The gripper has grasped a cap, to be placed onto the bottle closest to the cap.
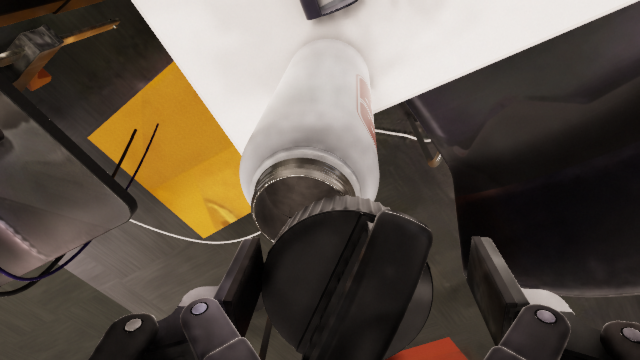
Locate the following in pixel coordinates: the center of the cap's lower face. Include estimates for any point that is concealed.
[346, 265]
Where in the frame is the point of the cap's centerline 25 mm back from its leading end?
[344, 294]
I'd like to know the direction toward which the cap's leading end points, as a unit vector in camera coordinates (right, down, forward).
[0.10, -0.21, 0.97]
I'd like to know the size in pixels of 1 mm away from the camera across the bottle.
1.4
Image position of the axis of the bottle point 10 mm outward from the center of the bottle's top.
[299, 229]
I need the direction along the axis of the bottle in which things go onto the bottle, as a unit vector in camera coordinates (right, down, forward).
[0.08, -0.56, 0.82]
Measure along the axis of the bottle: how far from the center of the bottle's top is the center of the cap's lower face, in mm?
38.1 mm
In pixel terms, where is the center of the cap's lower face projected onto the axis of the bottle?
[292, 269]
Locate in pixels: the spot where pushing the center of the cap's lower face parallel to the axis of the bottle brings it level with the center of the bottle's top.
[347, 213]
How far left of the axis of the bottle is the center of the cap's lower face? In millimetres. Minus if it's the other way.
-25.0
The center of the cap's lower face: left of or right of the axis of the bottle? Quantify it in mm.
25.0 mm right
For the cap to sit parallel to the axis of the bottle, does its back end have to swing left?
no
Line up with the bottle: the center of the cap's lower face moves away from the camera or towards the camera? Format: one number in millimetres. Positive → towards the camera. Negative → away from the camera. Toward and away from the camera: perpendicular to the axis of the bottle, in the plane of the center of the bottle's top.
-6.4
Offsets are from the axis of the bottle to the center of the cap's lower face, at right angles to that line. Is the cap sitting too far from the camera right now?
No
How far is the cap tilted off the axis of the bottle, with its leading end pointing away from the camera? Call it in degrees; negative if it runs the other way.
22
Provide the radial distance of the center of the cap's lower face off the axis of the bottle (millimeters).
25.8
